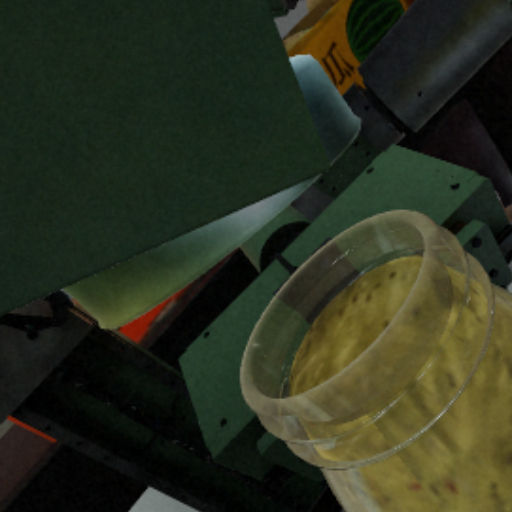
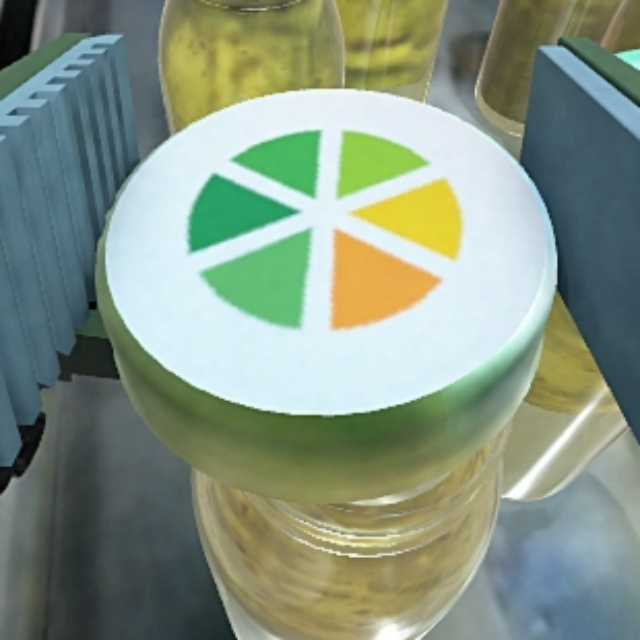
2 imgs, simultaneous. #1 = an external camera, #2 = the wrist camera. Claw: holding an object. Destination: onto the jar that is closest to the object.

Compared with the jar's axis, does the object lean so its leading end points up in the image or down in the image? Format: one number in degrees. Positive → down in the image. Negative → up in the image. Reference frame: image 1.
6
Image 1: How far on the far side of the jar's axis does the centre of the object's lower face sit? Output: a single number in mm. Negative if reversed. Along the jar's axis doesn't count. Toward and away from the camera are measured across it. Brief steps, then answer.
Image 1: leading end at (235, 218), jar at (328, 297)
Image 2: leading end at (328, 282), jar at (368, 347)
Let g be the gap along the axis, d the offset away from image 1's camera, and s the offset downward in image 1
s ≈ 0.9 mm
In image 1 it looks 20.5 mm out along the axis: 0.9 g + 0.43 d = 20.5
In image 2 it looks -6.6 mm across the axis (right is positive): -0.96 d + 0.27 s = -6.6
Solving: g = 19.4 mm, d = 7.1 mm
So: 7.1
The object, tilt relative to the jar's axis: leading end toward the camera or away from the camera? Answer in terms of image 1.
toward
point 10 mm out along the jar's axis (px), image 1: (288, 259)
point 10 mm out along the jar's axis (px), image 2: (375, 313)
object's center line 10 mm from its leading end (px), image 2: (326, 227)
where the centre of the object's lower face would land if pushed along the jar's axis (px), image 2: (321, 353)
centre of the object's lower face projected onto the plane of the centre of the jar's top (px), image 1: (312, 290)
